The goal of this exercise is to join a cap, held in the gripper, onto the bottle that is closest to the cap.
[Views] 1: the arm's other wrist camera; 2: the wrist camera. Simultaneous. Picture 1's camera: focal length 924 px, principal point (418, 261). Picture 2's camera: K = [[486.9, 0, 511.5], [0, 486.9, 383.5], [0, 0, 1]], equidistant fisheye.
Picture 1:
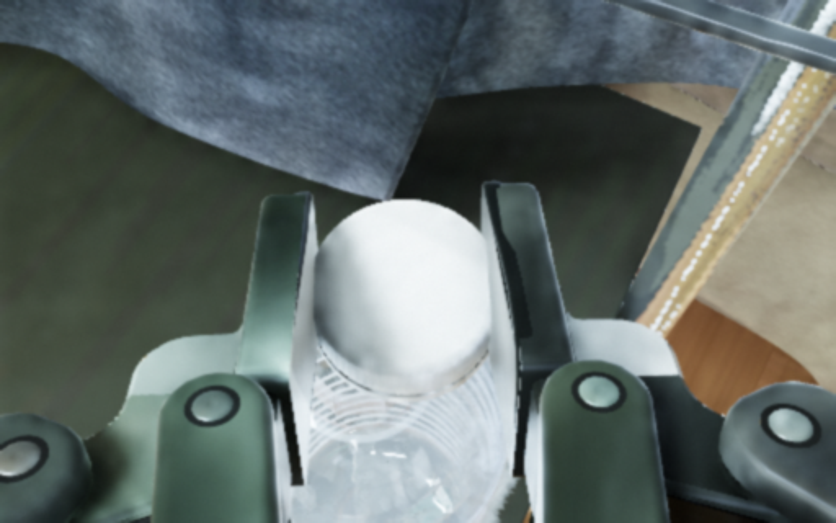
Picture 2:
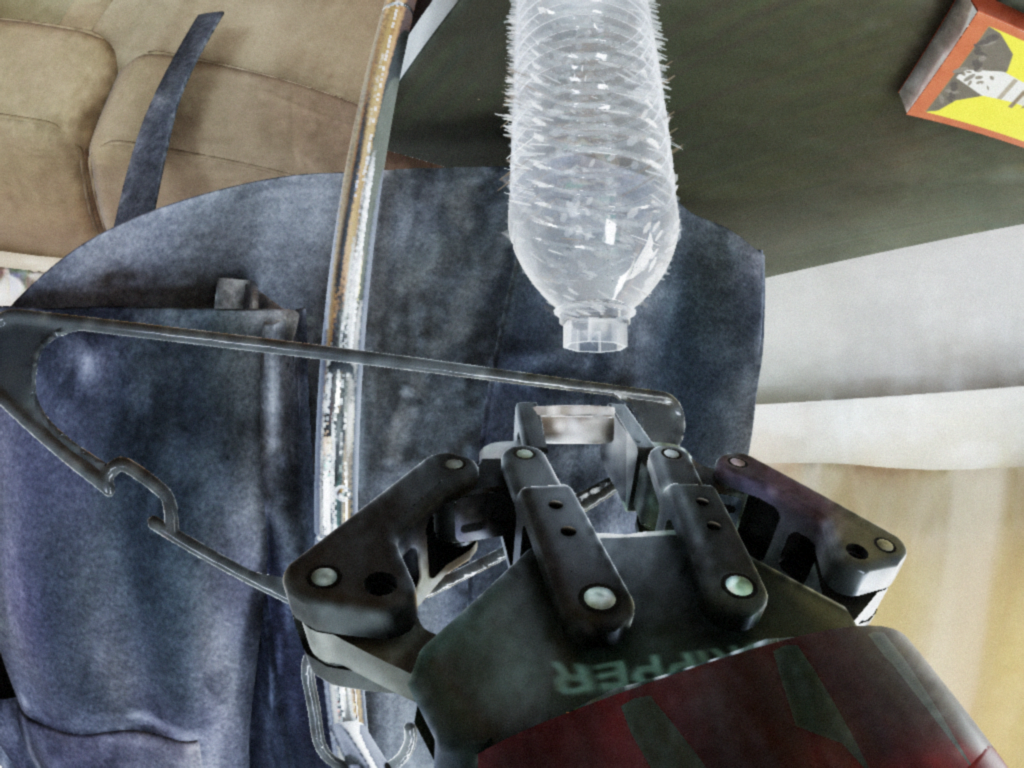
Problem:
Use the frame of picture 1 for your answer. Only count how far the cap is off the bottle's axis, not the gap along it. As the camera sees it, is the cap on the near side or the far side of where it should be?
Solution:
the near side

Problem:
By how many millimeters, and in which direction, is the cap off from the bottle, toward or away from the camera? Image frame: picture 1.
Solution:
4 mm toward the camera

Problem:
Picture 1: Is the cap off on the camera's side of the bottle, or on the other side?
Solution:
the camera's side

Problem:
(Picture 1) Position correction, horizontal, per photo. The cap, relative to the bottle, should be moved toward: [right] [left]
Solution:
Left
